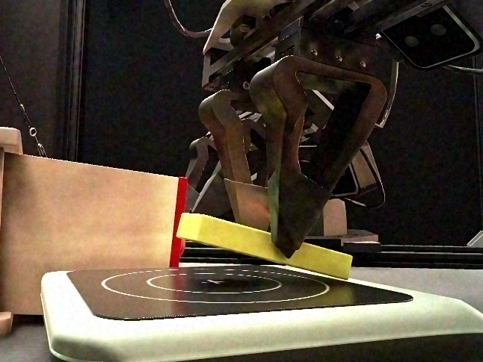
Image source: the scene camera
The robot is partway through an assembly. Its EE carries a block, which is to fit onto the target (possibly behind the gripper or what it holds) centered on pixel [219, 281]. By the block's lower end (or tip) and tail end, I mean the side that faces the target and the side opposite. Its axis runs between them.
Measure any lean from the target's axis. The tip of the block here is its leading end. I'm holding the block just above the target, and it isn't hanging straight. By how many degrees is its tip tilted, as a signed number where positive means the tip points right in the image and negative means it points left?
-13°
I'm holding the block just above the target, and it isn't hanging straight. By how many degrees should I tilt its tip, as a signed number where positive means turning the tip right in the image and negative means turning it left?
13°
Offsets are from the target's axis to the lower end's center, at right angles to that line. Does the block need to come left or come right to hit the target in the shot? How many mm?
Left, 19.8 mm
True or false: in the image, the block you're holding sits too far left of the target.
False
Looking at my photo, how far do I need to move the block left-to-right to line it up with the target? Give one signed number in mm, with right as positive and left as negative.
-19.8 mm
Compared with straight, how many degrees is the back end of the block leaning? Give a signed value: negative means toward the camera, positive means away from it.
+5°
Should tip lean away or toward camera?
away
